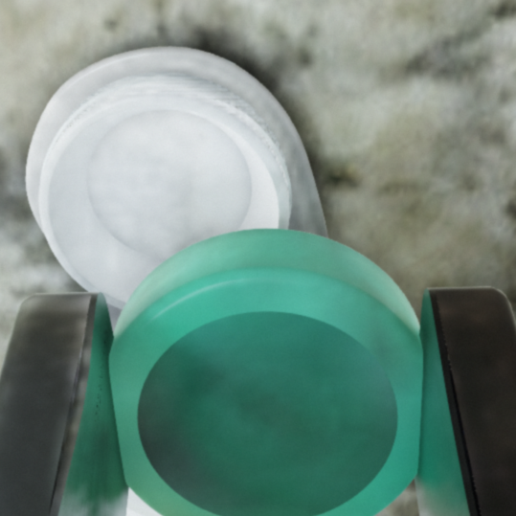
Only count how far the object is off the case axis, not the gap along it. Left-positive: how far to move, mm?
12 mm
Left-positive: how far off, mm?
-12 mm
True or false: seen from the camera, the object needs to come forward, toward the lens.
True
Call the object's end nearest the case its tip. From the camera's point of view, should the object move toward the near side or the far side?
Toward the near side.
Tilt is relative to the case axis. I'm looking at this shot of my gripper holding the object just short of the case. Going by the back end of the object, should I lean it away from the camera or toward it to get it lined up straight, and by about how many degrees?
Away from the camera, 4°
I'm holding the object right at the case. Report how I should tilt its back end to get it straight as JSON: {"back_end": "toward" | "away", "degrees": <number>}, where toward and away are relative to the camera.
{"back_end": "away", "degrees": 4}
